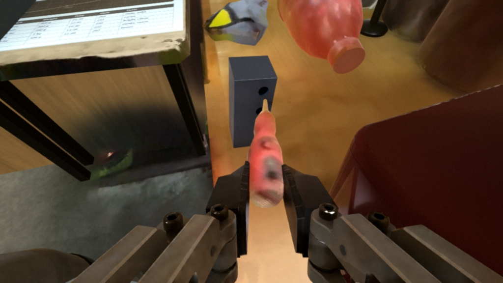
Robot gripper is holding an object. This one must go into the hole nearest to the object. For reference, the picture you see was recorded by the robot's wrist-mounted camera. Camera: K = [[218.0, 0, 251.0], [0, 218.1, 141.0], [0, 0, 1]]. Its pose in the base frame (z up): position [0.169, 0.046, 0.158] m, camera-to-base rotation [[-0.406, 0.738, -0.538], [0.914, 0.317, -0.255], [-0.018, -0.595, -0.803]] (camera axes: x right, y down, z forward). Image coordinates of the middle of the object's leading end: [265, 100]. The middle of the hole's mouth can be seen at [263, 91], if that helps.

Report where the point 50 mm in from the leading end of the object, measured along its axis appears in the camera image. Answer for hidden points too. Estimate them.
[266, 144]
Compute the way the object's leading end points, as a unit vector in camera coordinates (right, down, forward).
[0.03, -0.71, 0.71]
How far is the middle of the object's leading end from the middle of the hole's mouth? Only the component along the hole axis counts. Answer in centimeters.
0.3 cm
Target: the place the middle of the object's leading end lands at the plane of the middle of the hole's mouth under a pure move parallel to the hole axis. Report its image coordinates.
[264, 98]
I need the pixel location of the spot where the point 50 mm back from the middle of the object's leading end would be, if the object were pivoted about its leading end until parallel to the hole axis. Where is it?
[282, 149]
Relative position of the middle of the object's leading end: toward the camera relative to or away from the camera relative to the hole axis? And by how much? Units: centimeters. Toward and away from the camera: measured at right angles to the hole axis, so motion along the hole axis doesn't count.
away, 0.7 cm
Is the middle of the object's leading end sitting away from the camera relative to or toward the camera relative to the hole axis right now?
away
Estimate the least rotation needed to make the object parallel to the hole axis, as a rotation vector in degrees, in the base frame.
[-5, 7, 13]
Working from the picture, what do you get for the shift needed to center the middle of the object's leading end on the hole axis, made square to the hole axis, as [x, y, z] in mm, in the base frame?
[0.5, -0.6, 7.4]
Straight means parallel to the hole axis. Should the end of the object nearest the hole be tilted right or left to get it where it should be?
left
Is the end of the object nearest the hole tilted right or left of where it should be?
right
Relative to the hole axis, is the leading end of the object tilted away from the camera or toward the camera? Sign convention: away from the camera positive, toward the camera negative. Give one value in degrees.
12
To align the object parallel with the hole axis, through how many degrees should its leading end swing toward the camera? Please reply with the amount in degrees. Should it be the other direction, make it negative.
12
